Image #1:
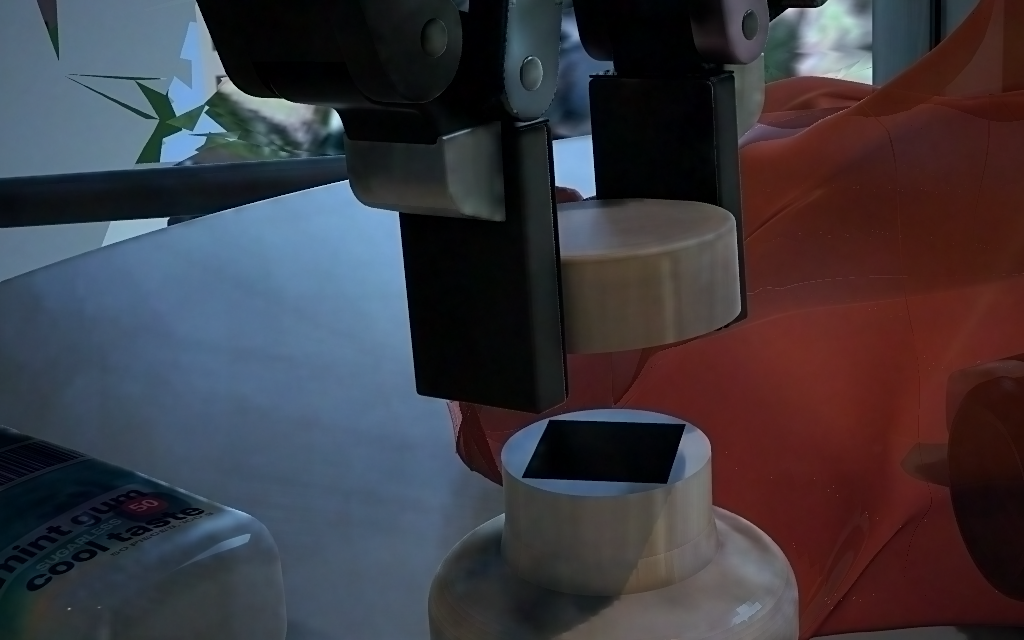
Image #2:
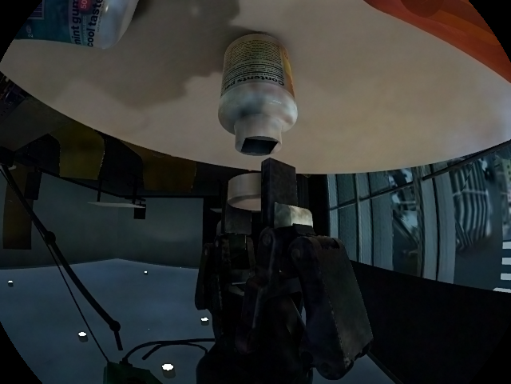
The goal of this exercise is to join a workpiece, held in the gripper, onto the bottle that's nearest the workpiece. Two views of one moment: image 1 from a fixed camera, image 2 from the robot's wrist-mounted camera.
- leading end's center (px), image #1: (599, 316)
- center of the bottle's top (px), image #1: (605, 450)
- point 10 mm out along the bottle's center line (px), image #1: (602, 387)
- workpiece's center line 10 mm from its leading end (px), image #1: (593, 245)
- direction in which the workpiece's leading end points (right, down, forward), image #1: [0.09, 0.97, 0.24]
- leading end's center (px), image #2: (258, 185)
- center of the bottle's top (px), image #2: (258, 147)
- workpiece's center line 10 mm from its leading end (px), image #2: (258, 199)
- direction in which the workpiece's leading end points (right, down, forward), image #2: [0.02, -0.95, 0.31]
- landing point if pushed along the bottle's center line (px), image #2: (257, 151)
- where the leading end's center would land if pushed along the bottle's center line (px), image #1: (606, 471)
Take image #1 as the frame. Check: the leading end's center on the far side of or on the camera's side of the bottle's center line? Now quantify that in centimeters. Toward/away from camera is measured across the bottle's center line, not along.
camera's side, 0.74 cm
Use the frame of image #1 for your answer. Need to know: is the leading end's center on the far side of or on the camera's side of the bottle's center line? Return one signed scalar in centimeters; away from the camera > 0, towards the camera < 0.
-0.74
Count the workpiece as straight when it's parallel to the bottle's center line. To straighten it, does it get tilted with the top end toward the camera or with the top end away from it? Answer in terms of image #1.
Top toward
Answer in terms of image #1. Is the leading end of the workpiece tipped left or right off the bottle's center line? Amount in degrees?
right, 2°
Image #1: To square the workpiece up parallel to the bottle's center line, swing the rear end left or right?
right
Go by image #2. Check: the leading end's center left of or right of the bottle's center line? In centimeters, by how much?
left, 0.04 cm
